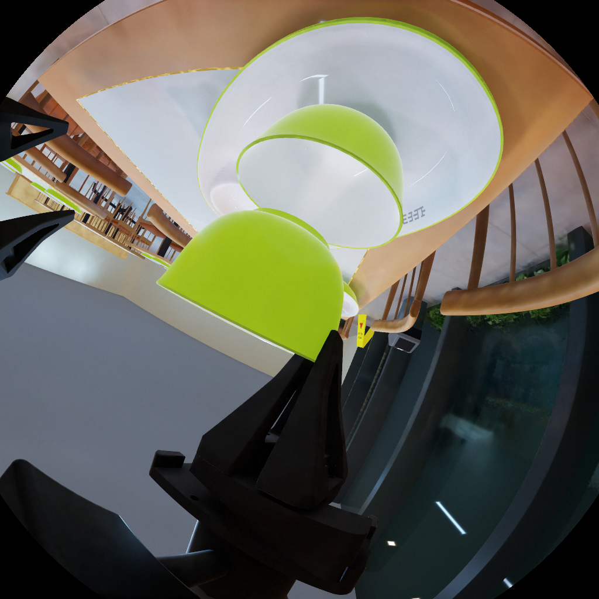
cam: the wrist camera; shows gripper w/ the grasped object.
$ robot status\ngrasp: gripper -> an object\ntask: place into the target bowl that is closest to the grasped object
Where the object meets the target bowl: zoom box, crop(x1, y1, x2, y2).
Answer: crop(190, 60, 540, 410)
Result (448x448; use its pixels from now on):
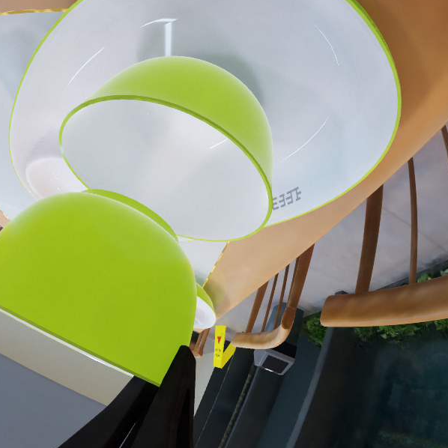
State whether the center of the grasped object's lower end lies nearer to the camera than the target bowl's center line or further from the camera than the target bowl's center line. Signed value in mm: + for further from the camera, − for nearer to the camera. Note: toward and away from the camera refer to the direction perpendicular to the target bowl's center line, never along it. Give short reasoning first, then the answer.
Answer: Leading end at x=124, y=227, target bowl at x=159, y=183
Gap along the axis ≈ 24.4 mm
Pushed straight in, it lands at x=143, y=189
Its miss has a component of 12.4 px further from the camera
Scale that way ≈ 0.92 px/mm
Offset = 12.4 / 0.92 = 13.5 mm
Answer: 13.5
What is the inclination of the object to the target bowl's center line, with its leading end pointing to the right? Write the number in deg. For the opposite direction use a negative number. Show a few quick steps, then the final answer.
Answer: Leading end at x=124, y=227
50 mm back along its center line: x=79, y=313
If it were straight, that would be at x=83, y=316
The difference has a component of 4.6 px to the left
At about 2.08 px/mm, that's 4.6 / 2.08 = 2.2 mm
Its rear end leans asin(2.2 / 50) = 3° that way, so its leading end points to the right
Answer: 3
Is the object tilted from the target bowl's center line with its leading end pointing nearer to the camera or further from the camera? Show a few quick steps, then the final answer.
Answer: If it were straight, the object would be seen about 69° from end-on
It's seen about 66° from end-on
Its rear end leans 69 - 66 = 3° nearer to the camera, so its leading end points further from the camera
Answer: Further
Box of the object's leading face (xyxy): [72, 188, 179, 258]
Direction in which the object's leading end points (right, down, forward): [0.41, -0.88, 0.22]
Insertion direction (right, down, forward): [0.39, -0.91, 0.15]
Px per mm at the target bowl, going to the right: 2.0
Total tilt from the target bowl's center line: 5°
